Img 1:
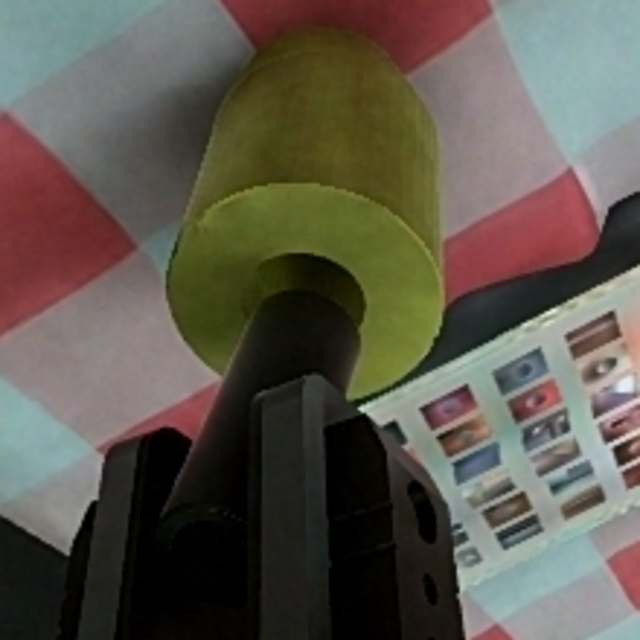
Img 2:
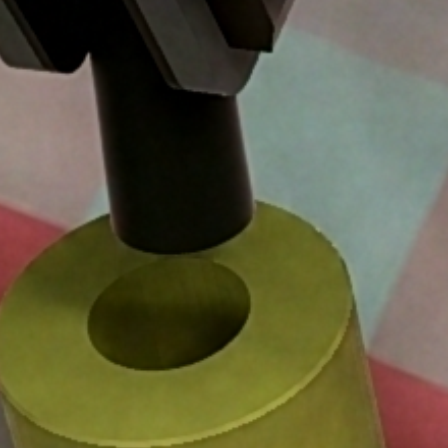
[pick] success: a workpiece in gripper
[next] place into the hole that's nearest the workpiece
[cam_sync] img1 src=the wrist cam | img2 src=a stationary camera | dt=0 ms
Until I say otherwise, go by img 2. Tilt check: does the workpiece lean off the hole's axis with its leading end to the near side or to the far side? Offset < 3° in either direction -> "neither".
near side
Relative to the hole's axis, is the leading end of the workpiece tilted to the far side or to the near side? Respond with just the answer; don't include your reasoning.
near side
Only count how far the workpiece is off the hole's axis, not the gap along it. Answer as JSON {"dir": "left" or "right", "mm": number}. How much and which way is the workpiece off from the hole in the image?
{"dir": "right", "mm": 4.2}
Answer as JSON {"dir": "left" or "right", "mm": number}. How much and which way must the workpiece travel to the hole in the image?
{"dir": "left", "mm": 4.2}
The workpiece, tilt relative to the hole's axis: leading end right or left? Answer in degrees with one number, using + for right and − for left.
-5
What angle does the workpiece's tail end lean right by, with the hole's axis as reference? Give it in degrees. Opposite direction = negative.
5
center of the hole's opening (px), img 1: [302, 304]
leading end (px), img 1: [304, 339]
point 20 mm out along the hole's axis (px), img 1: [288, 395]
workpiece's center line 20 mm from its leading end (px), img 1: [269, 423]
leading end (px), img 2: [184, 219]
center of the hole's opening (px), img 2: [168, 313]
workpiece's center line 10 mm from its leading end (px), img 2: [172, 141]
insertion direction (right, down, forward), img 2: [0.15, 0.73, 0.66]
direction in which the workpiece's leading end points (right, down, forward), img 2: [0.10, 0.85, 0.52]
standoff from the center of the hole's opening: 12.8 mm
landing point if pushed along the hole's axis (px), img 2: [204, 303]
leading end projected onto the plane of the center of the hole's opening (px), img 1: [312, 283]
